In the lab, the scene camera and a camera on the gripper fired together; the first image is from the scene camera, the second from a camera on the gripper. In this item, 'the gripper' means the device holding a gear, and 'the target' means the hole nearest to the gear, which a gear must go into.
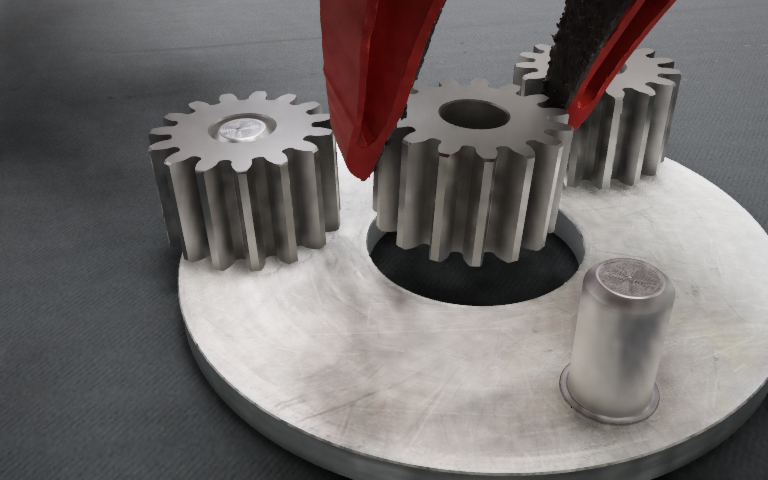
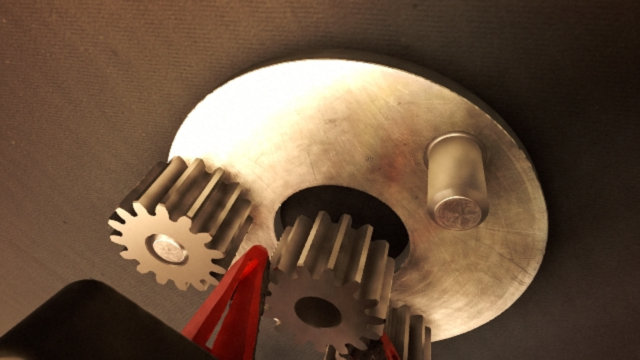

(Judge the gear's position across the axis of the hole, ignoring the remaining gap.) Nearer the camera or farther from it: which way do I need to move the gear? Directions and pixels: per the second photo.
Nearer the camera.
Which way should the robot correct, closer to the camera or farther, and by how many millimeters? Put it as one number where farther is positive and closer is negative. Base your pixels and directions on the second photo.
-3.2 mm
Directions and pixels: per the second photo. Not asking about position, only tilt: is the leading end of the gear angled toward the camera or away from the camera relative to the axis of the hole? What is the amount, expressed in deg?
away, 2.7°
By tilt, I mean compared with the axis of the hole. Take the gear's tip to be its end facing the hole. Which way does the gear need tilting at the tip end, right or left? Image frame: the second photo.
Left
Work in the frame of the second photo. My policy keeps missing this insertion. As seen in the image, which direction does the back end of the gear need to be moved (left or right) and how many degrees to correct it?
Right, 2.5 degrees
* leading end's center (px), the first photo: [462, 214]
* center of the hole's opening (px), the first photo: [474, 238]
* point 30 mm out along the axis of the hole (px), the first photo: [479, 121]
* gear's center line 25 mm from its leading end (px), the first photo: [473, 116]
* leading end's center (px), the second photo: [336, 256]
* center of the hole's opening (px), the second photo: [339, 239]
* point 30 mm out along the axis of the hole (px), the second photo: [321, 307]
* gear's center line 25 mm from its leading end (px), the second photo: [318, 311]
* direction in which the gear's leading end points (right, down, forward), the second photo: [0.26, -0.55, 0.79]
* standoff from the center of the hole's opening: 5.5 mm
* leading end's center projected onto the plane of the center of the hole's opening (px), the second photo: [338, 245]
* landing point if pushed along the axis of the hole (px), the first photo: [462, 234]
